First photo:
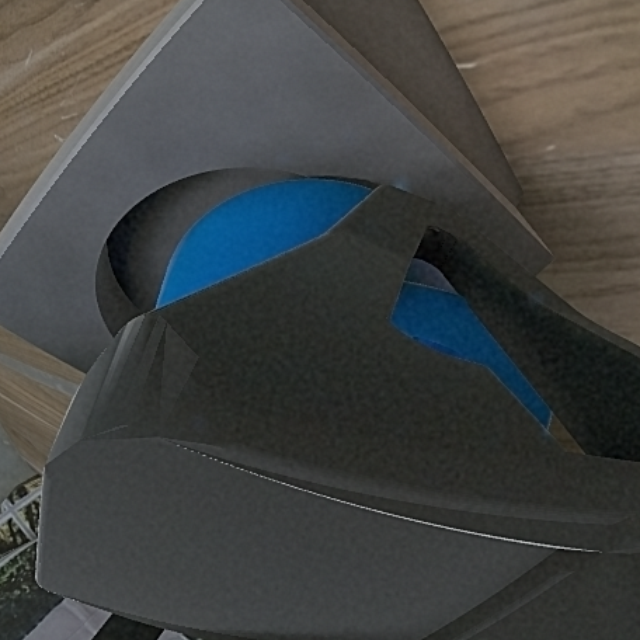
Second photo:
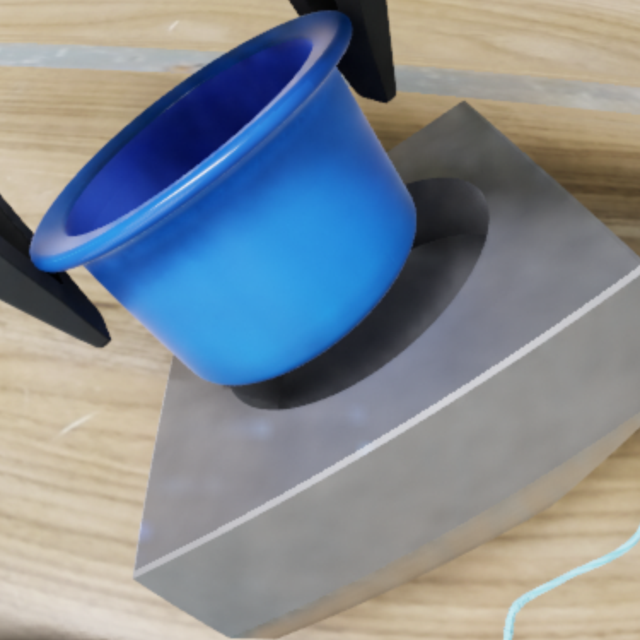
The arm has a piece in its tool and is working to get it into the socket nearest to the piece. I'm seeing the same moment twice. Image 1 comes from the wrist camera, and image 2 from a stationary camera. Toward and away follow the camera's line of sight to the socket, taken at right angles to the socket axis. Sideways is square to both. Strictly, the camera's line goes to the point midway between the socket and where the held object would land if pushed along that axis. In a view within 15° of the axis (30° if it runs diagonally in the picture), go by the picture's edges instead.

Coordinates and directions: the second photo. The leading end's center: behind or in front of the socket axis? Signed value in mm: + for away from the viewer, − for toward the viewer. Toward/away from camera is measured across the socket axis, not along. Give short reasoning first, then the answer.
The second photo: leading end at x=297, y=278, socket at x=348, y=281
The first photo: leading end at x=307, y=298, socket at x=244, y=299
Let g be the gap along the axis, d the offset away from the second photo's camera, and s the offset to the right in the second photo
s ≈ -8.3 mm
In the second photo it looks 8.0 mm out along the axis: 0.9 g + 0.44 d + 0.01 s = 8.0
In the first photo it looks 14.3 mm across the axis (right is positive): 0.87 d - 0.49 s = 14.3
Solving: g = 3.2 mm, d = 11.8 mm
Answer: 11.8
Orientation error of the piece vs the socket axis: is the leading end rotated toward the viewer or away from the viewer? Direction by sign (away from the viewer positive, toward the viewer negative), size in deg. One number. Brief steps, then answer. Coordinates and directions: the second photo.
If it were straight, the piece would be seen about 67° from end-on
It's seen about 62° from end-on
Its back end leans 67 - 62 = 5° toward the viewer, so its leading end points away from the viewer
Answer: 5
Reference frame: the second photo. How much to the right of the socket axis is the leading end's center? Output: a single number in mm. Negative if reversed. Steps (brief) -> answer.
Leading end at x=297, y=278, socket at x=348, y=281
Gap along the axis ≈ 3.4 mm
Pushed straight in, it lands at x=306, y=288
Its miss has a component of 36.5 px to the left
Scale that way ≈ 4.39 px/mm
Offset = 36.5 / 4.39 = 8.3 mm
Answer: -8.3
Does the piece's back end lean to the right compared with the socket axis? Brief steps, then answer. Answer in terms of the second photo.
Leading end at x=297, y=278
30 mm back along its center line: x=221, y=180
If it were straight, that would be at x=216, y=180
The difference has a component of 3.7 px to the right
At about 4.61 px/mm, that's 3.7 / 4.61 = 0.8 mm
Its back end leans asin(0.8 / 30) = 2° that way, so its leading end points to the left
Answer: Yes
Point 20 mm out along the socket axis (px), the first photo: x=250, y=362
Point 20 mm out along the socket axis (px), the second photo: x=293, y=214
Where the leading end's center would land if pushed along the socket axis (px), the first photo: x=305, y=289
